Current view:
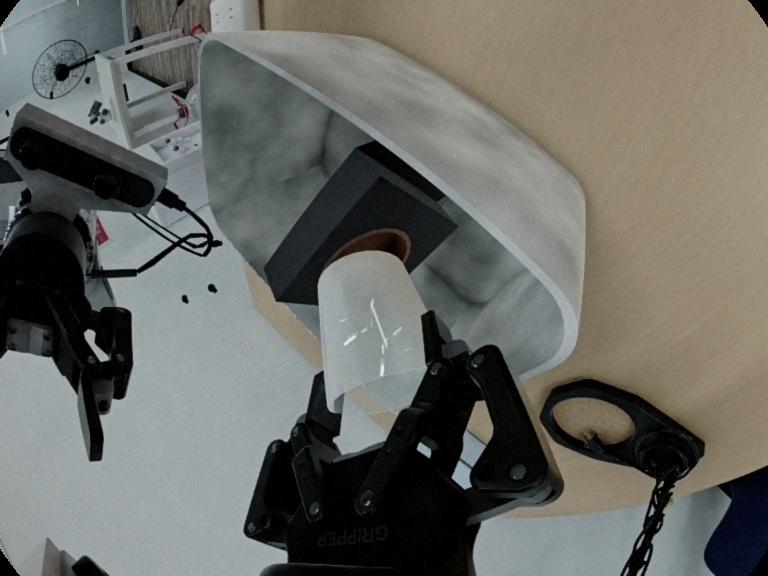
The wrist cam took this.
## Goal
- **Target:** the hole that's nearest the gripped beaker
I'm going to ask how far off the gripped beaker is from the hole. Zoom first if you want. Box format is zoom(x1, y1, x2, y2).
zoom(240, 200, 480, 440)
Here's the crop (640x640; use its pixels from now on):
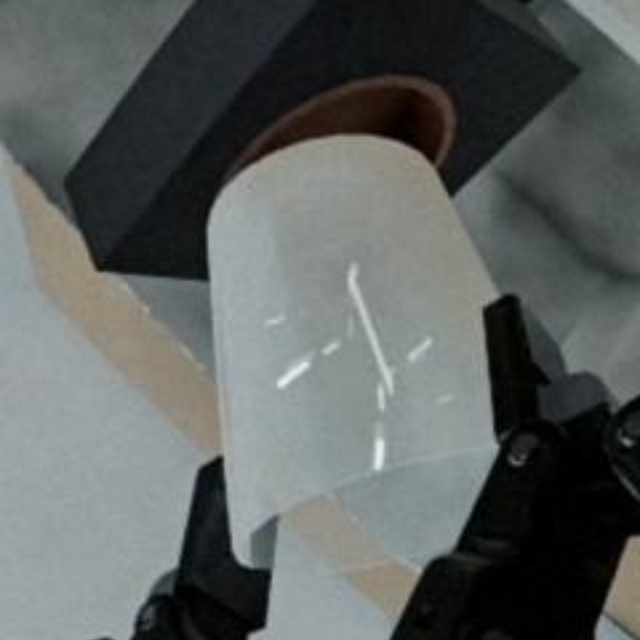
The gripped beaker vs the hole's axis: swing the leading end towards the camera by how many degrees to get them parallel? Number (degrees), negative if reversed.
8
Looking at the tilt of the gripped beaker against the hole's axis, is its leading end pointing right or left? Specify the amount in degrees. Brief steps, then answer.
Leading end at (325, 217)
50 mm back along its center line: (374, 393)
If it were straight, that would be at (423, 381)
The difference has a component of 46.7 px left
At about 4.43 px/mm, that's 46.7 / 4.43 = 10.5 mm
Its back end leans asin(10.5 / 50) = 12° that way, so its leading end points right
So: Right, 12°
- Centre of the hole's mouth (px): (338, 177)
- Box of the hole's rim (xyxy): [223, 85, 445, 256]
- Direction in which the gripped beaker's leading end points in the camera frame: [-0.25, -0.79, 0.56]
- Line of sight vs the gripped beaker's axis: 54°
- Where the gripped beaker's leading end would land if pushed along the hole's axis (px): (309, 190)
